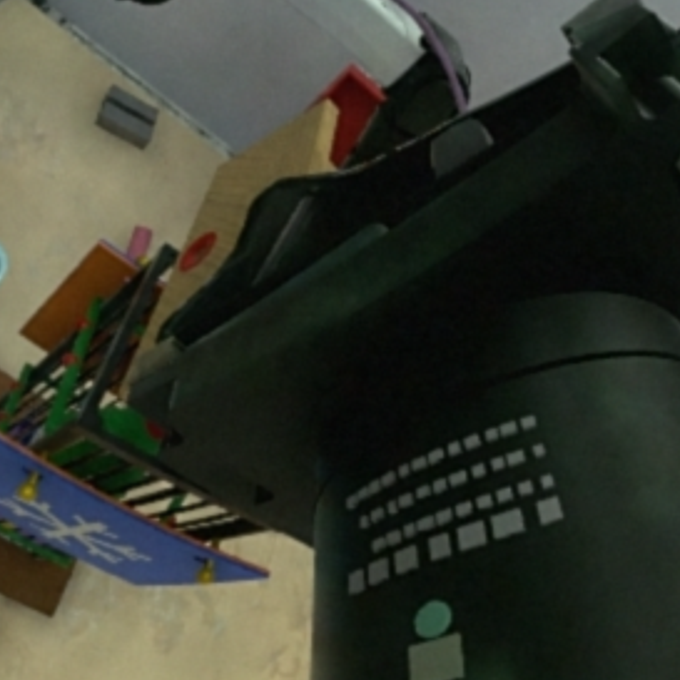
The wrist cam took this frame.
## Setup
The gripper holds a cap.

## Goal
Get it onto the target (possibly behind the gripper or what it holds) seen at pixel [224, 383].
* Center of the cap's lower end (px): (279, 351)
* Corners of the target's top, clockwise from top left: (165, 240), (330, 347), (291, 532), (76, 424)
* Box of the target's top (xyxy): [76, 240, 330, 532]
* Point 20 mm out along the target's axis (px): (253, 368)
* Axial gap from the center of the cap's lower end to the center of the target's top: 37.7 mm
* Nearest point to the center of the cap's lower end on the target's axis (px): (281, 352)
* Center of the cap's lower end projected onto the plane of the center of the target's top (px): (223, 382)
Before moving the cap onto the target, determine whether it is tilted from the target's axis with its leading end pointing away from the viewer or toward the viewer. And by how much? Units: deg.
7° toward
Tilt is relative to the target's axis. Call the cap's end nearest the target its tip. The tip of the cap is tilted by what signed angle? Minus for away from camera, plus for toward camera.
+7°
